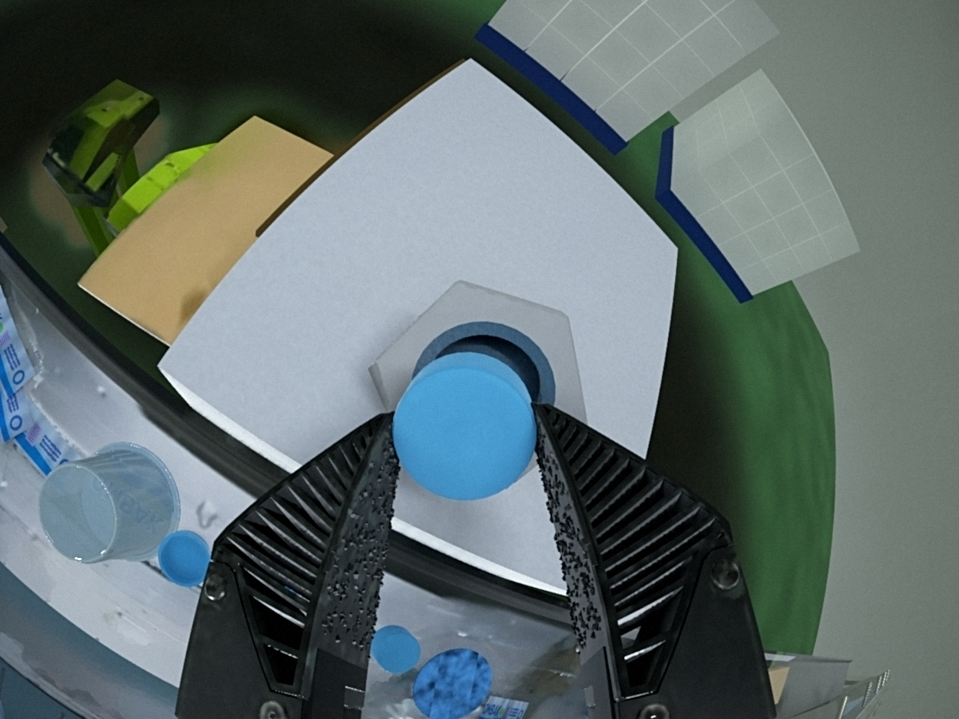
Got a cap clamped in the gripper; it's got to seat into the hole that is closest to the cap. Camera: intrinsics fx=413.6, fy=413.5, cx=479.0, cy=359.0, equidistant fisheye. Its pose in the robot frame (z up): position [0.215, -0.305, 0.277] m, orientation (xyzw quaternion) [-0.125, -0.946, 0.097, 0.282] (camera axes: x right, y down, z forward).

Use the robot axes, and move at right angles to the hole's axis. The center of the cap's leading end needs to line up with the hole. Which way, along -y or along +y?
+y

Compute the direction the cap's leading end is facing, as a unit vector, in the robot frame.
[-0.60, -0.26, -0.75]

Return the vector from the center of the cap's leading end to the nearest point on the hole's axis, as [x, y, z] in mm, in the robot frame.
[-1.8, 3.6, 0.0]

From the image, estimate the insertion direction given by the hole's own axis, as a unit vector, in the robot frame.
[-0.63, -0.31, -0.71]

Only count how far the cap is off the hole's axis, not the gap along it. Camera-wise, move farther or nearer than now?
Farther

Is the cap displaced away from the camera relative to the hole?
No

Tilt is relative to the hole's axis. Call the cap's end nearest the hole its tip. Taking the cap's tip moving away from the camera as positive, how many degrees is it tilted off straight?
4°

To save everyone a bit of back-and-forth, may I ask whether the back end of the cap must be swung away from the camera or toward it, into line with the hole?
Away
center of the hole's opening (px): (482,393)
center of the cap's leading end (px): (467,417)
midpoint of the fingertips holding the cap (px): (466,414)
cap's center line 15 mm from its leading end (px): (463,437)
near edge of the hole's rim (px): (494,335)
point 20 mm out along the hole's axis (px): (479,416)
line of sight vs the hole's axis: 18 degrees
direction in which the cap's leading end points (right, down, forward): [0.03, -0.16, 0.99]
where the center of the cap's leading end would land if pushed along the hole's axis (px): (475,384)
